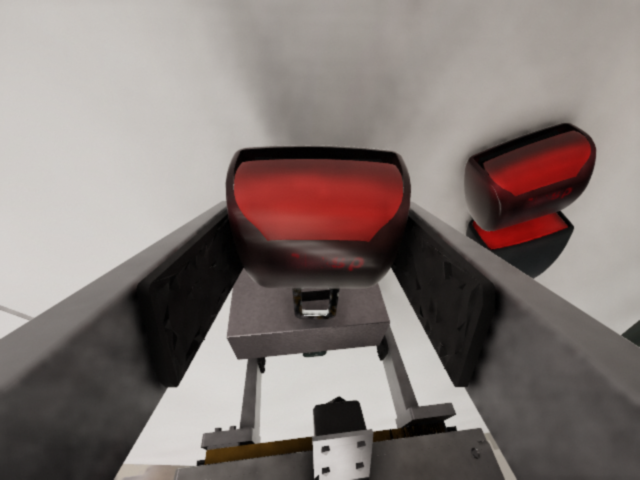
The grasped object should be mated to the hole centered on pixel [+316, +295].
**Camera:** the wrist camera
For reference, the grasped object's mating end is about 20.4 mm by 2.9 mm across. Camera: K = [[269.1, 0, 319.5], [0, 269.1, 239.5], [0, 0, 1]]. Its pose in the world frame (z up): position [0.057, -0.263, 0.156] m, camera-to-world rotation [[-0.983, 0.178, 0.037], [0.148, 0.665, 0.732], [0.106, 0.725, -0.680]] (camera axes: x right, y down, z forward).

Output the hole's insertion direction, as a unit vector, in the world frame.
[0.18, 0.98, 0.00]
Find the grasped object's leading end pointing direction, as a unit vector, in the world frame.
[0.17, 0.98, -0.01]
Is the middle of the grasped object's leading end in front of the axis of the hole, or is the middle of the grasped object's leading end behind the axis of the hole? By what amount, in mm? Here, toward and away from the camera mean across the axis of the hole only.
14.5 mm in front
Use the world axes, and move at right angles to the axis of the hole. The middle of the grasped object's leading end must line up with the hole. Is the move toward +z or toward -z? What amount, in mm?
14.4 mm -z
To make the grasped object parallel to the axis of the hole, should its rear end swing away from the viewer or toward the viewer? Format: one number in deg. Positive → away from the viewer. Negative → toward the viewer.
0.4
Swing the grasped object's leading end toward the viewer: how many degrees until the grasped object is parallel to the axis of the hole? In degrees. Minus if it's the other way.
0.4
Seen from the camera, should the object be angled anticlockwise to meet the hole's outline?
Yes
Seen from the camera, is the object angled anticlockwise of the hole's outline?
No
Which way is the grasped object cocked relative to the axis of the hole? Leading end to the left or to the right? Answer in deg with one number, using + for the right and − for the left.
0.5
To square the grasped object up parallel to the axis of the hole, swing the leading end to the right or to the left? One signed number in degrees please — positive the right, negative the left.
-0.5
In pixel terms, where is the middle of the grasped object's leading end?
(315, 317)
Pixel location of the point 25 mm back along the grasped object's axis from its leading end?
(315, 290)
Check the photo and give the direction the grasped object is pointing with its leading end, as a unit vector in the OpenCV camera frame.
[-0.03, 0.68, 0.73]
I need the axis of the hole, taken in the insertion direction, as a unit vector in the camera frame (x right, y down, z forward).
[-0.03, 0.69, 0.73]
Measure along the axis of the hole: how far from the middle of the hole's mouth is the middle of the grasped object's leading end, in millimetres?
3.2 mm
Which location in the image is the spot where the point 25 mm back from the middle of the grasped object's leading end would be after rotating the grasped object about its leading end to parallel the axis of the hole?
(316, 289)
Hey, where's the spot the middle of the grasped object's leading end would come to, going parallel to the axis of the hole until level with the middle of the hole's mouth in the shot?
(315, 320)
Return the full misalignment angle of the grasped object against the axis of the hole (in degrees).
0.7
